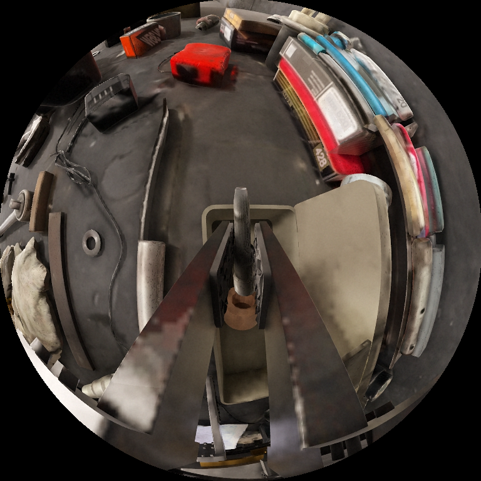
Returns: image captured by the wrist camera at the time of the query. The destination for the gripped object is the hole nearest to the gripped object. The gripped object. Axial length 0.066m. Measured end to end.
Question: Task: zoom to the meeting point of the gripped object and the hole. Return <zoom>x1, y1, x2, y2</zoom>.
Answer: <zoom>170, 180, 310, 320</zoom>
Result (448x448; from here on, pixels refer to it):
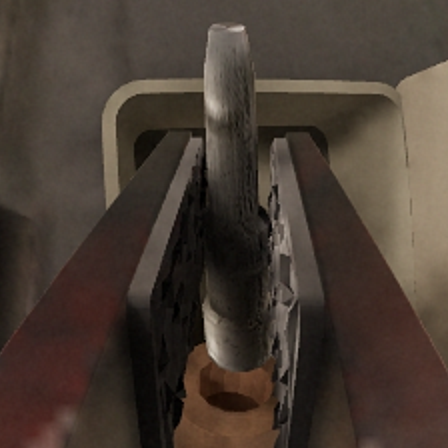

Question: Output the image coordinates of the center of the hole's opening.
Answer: (234, 383)

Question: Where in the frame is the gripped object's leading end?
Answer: (239, 347)

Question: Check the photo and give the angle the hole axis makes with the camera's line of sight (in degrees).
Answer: 39°

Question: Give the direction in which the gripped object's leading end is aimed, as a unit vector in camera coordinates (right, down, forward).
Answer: [0.04, 0.80, 0.60]

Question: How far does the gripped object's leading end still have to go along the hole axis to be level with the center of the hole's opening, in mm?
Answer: 16.0 mm

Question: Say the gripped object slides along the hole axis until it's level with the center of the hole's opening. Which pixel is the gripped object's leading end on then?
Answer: (234, 394)

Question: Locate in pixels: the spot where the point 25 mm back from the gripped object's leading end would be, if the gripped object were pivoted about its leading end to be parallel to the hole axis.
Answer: (250, 251)

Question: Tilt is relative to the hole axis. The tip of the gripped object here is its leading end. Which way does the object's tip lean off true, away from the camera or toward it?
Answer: Away

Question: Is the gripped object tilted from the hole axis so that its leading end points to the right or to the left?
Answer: Right

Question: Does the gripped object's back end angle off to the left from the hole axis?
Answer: Yes

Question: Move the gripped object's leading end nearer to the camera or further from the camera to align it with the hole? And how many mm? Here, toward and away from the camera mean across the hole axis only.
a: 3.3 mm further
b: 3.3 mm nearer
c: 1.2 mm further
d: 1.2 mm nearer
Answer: a

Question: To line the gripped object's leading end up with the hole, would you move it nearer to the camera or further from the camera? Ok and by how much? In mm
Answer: Further, 3.3 mm
